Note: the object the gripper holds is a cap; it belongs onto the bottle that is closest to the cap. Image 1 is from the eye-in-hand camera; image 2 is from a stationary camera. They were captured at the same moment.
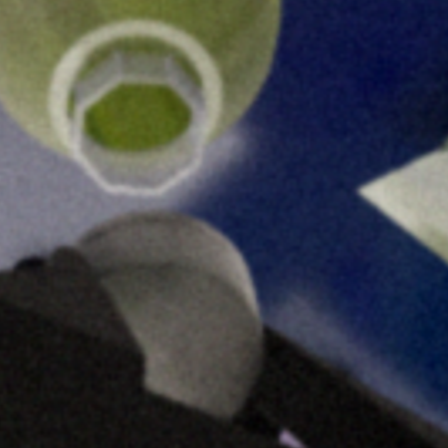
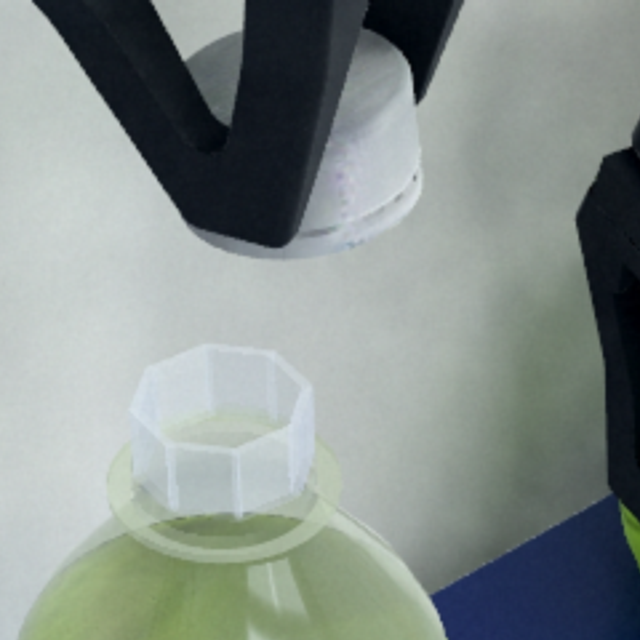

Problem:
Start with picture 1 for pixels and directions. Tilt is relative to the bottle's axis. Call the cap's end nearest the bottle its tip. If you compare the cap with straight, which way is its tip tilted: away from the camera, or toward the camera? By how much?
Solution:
Away from the camera, 4 degrees
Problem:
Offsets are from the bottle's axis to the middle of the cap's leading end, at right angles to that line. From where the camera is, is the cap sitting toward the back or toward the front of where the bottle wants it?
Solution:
back
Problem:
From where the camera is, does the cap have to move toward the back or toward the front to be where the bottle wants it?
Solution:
front
